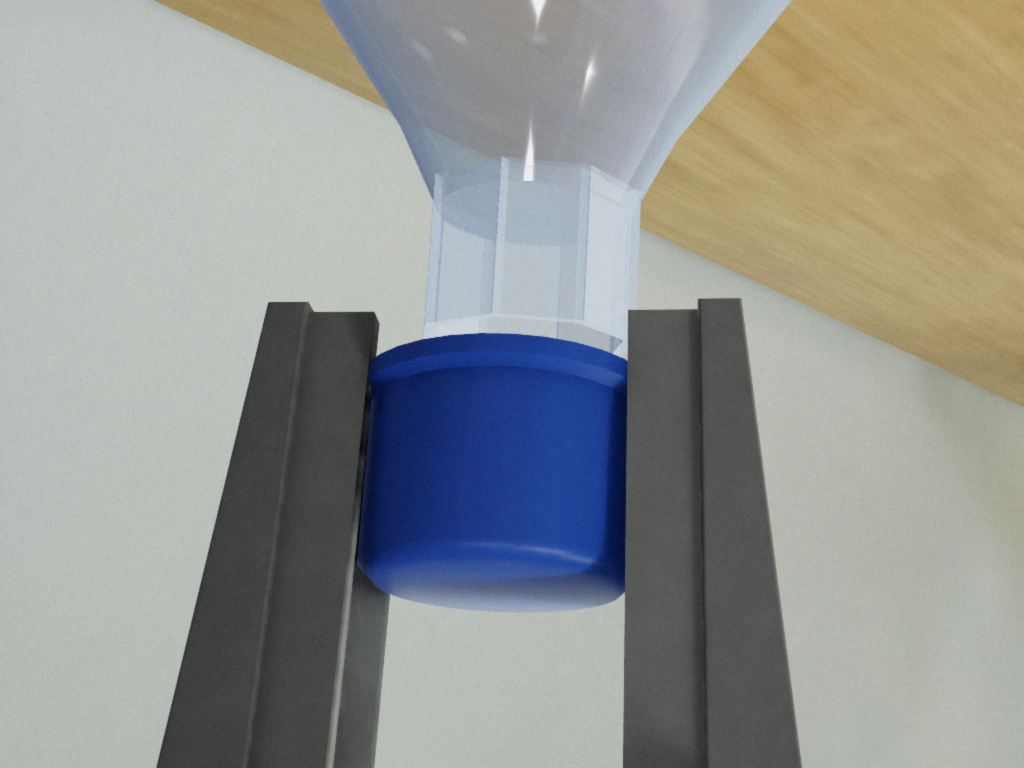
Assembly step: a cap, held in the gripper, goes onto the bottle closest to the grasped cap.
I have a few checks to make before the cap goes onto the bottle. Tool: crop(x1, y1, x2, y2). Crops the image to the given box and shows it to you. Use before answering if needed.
crop(220, 110, 710, 600)
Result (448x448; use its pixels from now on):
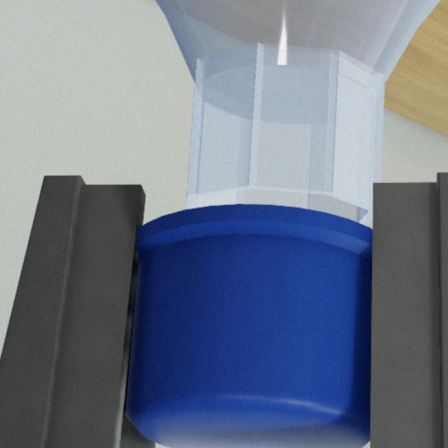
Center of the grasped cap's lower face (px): (262, 257)
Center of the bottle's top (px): (279, 212)
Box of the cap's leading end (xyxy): [128, 204, 396, 300]
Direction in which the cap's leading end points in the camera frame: [0.04, -0.93, 0.36]
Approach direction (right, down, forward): [0.06, -0.98, 0.20]
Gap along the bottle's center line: 8.9 mm
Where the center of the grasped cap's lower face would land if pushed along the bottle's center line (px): (266, 189)
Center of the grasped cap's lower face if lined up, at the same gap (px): (275, 275)
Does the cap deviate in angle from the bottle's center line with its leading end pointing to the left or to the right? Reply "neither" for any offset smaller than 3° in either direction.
neither
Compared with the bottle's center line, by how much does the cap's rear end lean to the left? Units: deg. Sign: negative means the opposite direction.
-1
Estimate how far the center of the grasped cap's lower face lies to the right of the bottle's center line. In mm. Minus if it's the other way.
-1.8
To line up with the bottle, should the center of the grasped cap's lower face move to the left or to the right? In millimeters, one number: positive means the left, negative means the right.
-1.8
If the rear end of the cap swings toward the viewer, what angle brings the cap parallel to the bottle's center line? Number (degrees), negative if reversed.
-10
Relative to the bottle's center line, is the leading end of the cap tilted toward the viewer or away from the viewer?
Away
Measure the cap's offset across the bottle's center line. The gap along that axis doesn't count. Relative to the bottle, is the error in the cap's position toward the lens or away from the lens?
Toward the lens
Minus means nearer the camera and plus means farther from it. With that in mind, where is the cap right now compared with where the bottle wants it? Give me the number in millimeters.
-11.9 mm
